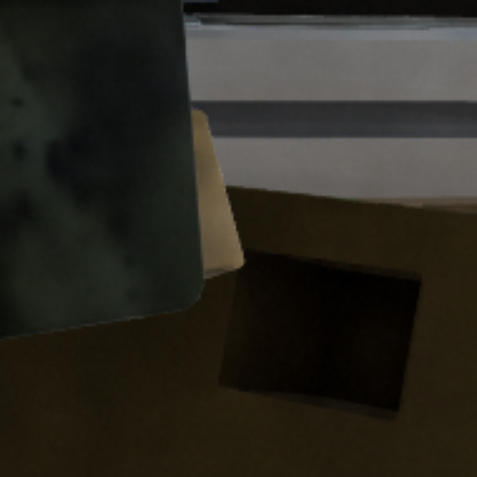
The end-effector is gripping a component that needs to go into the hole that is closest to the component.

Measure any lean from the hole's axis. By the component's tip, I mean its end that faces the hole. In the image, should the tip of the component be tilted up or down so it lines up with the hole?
down

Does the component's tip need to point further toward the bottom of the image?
Yes

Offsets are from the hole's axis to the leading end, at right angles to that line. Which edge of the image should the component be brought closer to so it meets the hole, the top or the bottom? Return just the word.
bottom

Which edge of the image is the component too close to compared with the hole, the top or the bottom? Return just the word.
top

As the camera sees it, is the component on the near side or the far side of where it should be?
the far side

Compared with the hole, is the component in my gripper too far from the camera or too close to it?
It's too far from the camera.

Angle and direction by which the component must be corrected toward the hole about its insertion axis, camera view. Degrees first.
20° clockwise

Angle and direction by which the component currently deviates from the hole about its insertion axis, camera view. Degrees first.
20° counterclockwise
